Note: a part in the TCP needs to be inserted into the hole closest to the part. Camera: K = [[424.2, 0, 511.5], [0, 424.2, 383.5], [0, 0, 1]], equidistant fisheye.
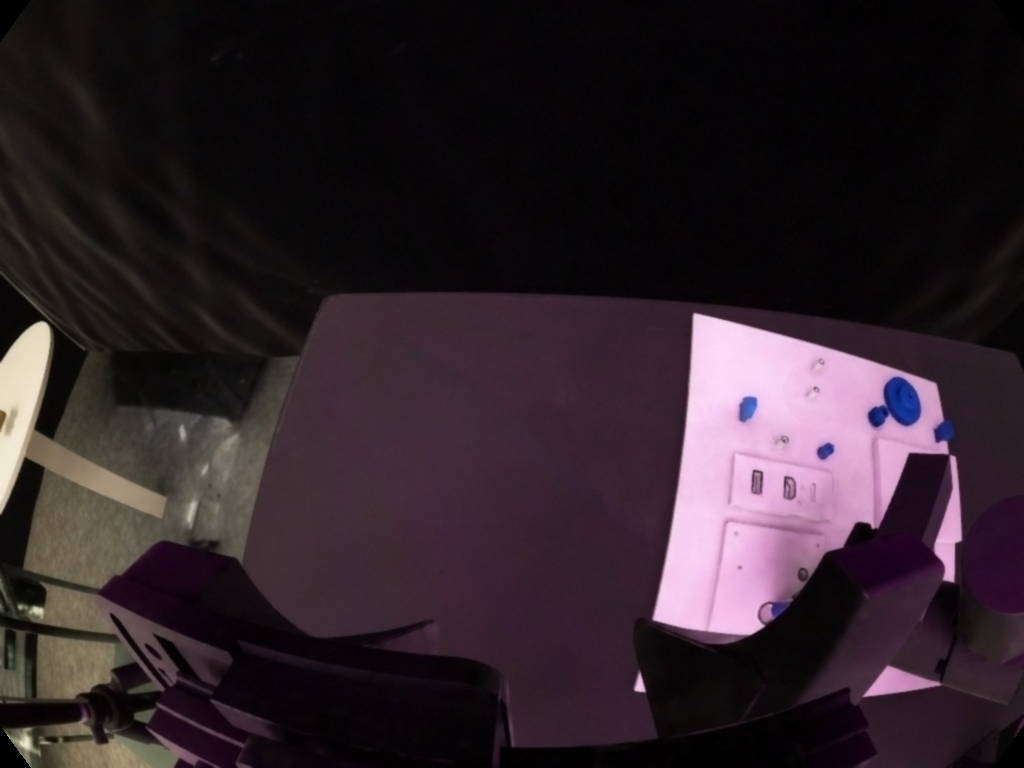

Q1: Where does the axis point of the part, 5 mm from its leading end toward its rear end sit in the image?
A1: [781, 609]
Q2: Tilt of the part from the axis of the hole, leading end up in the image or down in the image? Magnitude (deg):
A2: Can't tell exactly from this view: somewhere between 23 degrees up and 6 degrees down. A closer look or another angle would help.
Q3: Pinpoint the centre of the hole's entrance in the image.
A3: [768, 613]
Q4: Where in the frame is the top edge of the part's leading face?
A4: [779, 600]
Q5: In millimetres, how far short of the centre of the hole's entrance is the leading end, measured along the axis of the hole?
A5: 3.5 mm
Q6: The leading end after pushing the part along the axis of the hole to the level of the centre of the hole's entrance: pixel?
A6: [776, 609]
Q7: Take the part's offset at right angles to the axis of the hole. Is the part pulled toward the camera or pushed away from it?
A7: pushed
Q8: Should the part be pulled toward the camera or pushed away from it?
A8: pulled
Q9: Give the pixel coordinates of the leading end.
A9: [778, 609]
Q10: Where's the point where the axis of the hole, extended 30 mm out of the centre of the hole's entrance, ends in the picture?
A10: [785, 613]
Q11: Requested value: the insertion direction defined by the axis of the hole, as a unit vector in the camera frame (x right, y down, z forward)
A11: [0.08, 0.47, 0.88]
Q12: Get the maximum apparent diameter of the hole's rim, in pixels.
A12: 19
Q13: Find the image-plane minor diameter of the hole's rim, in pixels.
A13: 16
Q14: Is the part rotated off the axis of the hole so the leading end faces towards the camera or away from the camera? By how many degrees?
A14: Unclear from this view: somewhere between 21 degrees towards and 8 degrees away. I'd look again from closer, or from another side.
